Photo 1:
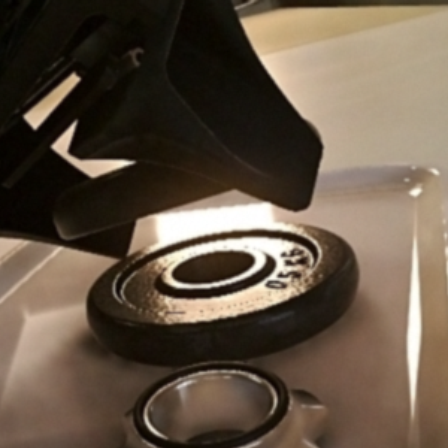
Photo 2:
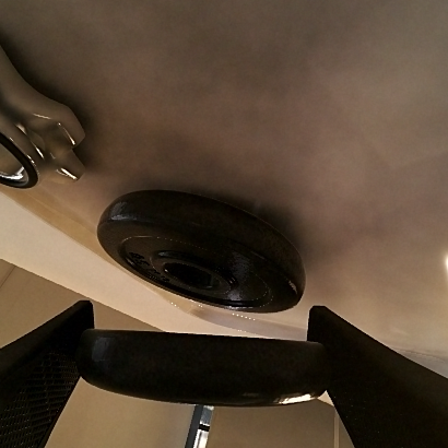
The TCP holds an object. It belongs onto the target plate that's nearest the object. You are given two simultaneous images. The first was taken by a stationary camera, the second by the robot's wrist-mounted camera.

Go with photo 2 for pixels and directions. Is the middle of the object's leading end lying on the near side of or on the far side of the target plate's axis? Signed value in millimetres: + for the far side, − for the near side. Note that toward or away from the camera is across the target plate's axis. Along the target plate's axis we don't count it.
2.8
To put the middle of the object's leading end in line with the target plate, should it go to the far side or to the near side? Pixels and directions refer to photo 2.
near side
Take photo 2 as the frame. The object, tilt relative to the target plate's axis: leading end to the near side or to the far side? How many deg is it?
near side, 5°
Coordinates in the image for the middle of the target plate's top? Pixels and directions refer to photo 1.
(214, 265)
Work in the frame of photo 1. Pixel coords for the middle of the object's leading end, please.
(188, 202)
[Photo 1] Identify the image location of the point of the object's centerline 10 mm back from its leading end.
(180, 175)
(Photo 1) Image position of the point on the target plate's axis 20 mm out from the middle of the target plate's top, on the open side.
(204, 210)
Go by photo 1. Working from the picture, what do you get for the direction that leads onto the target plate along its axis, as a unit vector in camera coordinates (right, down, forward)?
[0.23, 0.89, 0.40]
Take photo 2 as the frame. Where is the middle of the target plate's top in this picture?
(189, 278)
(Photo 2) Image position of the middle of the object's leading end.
(200, 335)
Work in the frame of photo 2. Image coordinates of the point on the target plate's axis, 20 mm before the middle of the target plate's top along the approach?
(174, 323)
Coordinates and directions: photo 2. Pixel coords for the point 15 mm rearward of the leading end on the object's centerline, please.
(199, 377)
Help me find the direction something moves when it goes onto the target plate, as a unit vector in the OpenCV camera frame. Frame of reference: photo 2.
[0.31, -0.81, 0.49]
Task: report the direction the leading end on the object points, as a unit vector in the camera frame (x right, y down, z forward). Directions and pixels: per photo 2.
[0.05, -0.90, 0.43]
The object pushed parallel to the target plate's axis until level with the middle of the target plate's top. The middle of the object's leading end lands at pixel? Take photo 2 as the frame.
(213, 288)
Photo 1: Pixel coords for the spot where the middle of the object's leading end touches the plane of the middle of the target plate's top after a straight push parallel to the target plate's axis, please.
(198, 257)
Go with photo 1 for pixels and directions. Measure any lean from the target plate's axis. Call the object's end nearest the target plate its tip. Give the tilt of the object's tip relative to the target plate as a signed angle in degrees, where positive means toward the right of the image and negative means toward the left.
+5°
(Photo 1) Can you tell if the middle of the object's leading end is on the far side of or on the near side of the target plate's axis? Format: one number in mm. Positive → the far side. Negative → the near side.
11.2
